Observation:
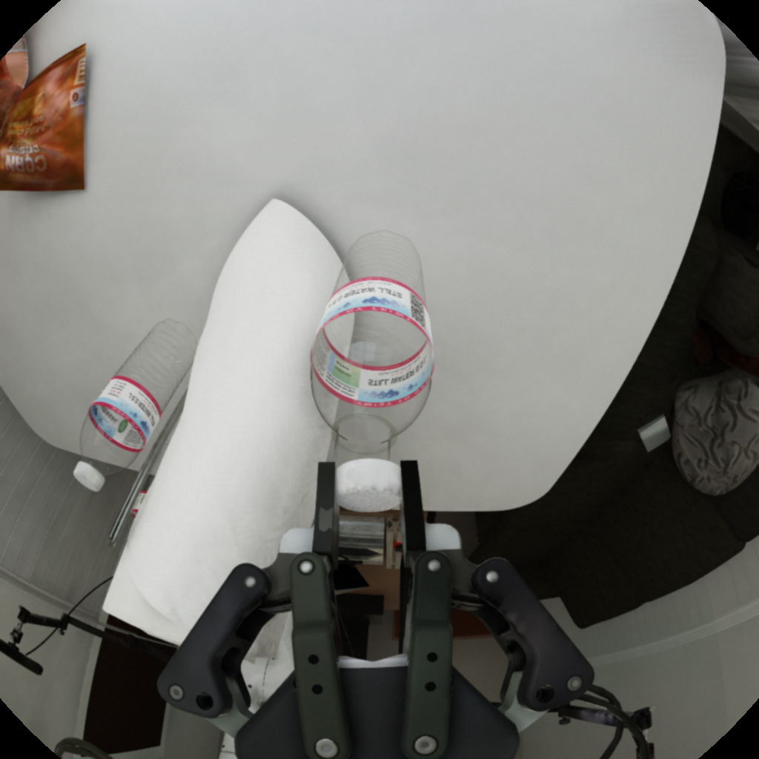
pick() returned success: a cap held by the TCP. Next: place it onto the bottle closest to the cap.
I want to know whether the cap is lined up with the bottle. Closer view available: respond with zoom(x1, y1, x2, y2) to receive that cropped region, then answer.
zoom(300, 410, 430, 540)
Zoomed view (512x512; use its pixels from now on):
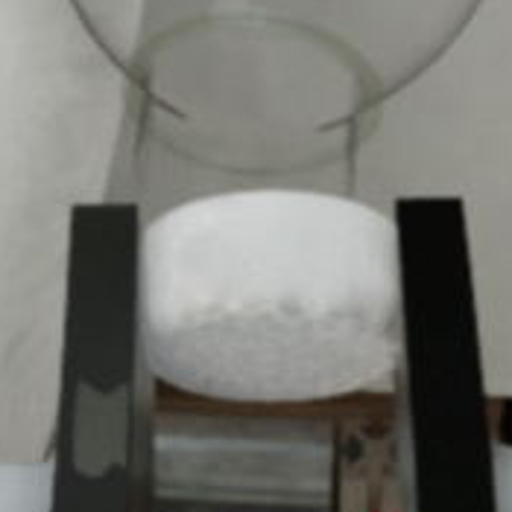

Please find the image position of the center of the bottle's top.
[242, 181]

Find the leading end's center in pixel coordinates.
[272, 254]

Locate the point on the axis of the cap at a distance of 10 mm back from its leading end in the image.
[273, 343]

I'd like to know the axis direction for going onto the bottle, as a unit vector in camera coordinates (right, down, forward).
[0.05, -0.67, 0.74]

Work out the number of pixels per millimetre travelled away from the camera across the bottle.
5.6

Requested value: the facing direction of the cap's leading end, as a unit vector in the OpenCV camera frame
[-0.03, -0.74, 0.68]

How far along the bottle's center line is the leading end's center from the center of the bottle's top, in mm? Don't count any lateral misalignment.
4.4 mm

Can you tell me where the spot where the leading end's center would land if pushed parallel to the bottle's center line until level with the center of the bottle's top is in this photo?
[275, 219]

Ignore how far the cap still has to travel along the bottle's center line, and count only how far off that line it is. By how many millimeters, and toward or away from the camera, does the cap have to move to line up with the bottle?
6.6 mm toward the camera.

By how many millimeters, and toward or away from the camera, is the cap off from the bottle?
6.6 mm away from the camera.

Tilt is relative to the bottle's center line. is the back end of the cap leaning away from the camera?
yes

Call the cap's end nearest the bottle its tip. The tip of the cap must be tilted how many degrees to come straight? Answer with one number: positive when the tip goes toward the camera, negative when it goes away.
-5°
